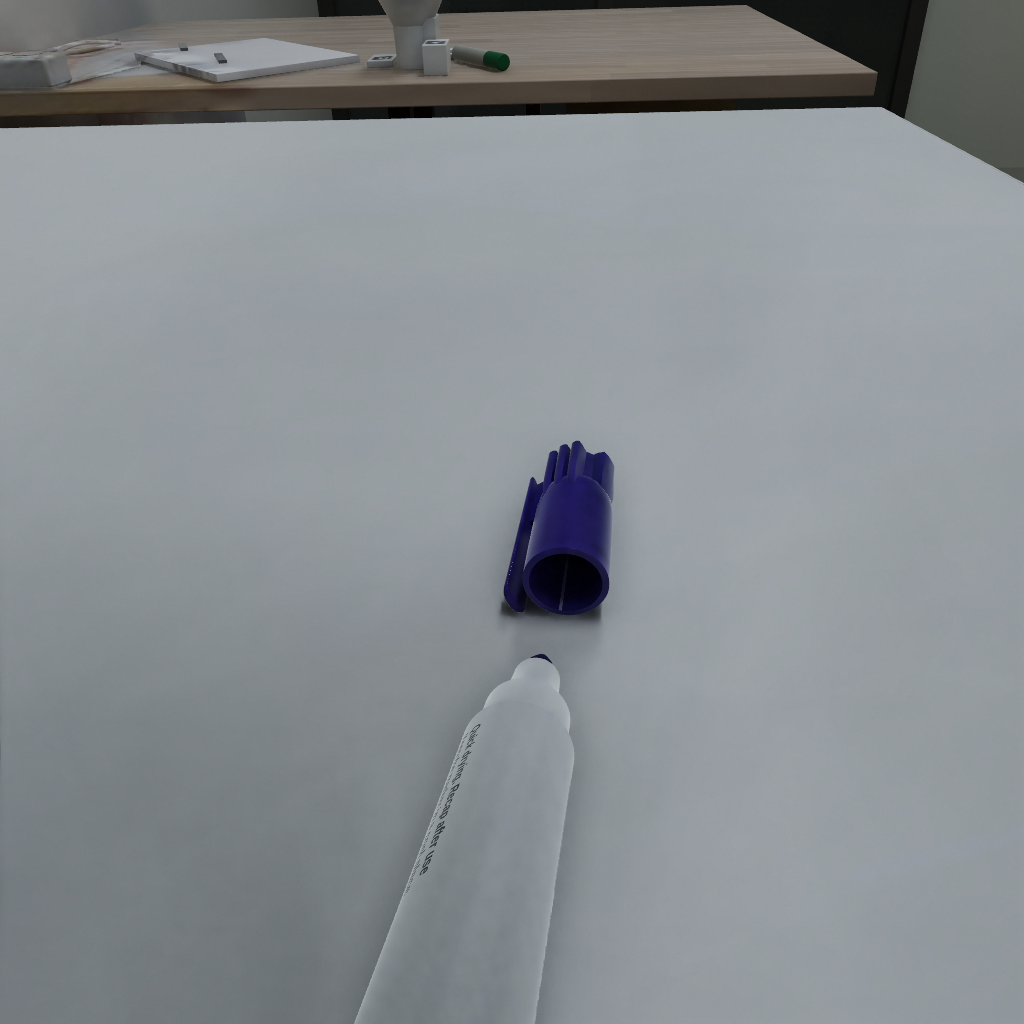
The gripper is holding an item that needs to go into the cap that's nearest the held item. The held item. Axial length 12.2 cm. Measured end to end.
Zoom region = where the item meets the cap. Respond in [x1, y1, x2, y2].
[330, 520, 670, 860]
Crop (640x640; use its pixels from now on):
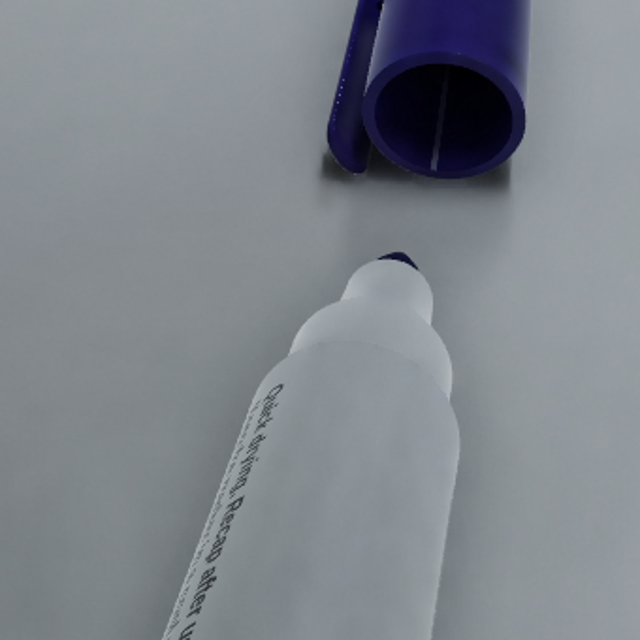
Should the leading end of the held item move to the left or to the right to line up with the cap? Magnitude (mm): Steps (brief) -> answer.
Leading end at (399, 259), cap at (443, 118)
Gap along the axis ≈ 18.7 mm
Pushed straight in, it lands at (419, 122)
Its miss has a component of 23.0 px to the left
Scale that way ≈ 10.5 px/mm
Offset = 23.0 / 10.5 = 2.2 mm
Final answer: Right, 2.2 mm
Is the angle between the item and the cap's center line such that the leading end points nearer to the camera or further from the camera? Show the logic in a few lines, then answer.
If it were straight, the item would be seen about 44° from end-on
It's seen about 26° from end-on
Its rear end leans 44 - 26 = 18° nearer to the camera, so its leading end points further from the camera
Final answer: Further
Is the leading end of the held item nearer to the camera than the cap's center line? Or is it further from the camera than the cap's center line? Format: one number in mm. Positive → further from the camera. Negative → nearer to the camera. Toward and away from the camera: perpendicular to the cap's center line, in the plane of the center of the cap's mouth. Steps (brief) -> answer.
Leading end at (399, 259), cap at (443, 118)
Gap along the axis ≈ 18.7 mm
Pushed straight in, it lands at (419, 122)
Its miss has a component of 6.9 px further from the camera
Scale that way ≈ 8.09 px/mm
Offset = 6.9 / 8.09 = 0.9 mm
Final answer: 0.9
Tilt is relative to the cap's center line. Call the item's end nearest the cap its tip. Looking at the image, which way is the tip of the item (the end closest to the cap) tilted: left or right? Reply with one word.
right
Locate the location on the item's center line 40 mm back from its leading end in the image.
(327, 534)
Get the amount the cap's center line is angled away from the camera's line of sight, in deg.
40 degrees
